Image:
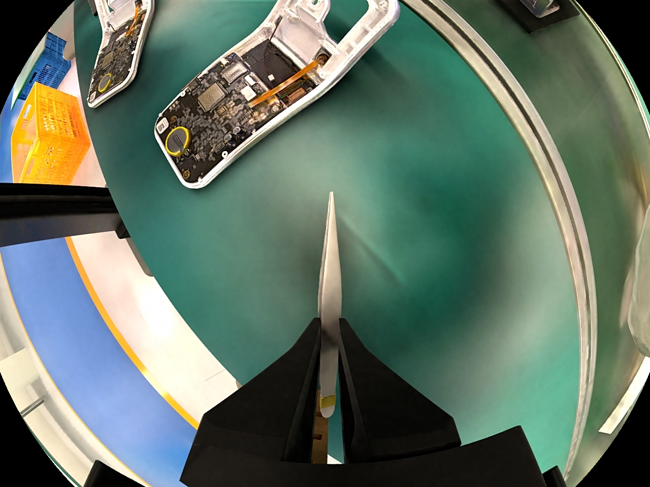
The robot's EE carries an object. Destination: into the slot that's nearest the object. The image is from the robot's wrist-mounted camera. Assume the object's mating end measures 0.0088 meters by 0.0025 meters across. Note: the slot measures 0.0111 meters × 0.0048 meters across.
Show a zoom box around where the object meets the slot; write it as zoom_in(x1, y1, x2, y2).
zoom_in(280, 350, 380, 450)
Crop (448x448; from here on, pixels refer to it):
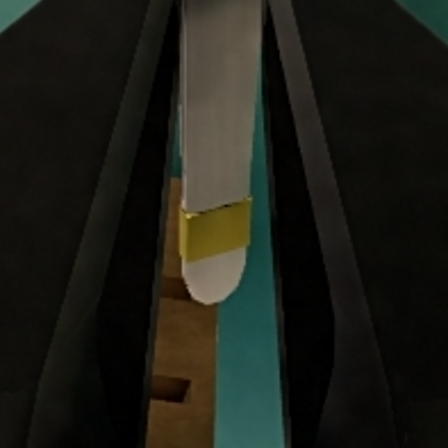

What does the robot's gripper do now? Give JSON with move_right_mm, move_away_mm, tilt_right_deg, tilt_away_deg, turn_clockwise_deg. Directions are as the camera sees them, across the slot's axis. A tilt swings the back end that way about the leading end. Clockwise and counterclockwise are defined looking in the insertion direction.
{"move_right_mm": -4.1, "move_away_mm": -5.5, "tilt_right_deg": 11, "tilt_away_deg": 4, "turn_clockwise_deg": 25}
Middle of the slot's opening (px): (150, 386)
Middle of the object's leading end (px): (213, 297)
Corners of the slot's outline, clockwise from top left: (112, 367), (191, 379), (189, 404), (109, 392)
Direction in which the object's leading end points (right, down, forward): [0.00, 0.99, 0.14]
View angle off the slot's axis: 37.8°
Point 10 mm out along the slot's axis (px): (164, 345)
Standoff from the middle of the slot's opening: 16.8 mm
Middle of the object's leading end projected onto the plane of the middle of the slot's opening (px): (188, 367)
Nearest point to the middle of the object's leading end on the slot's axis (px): (174, 315)
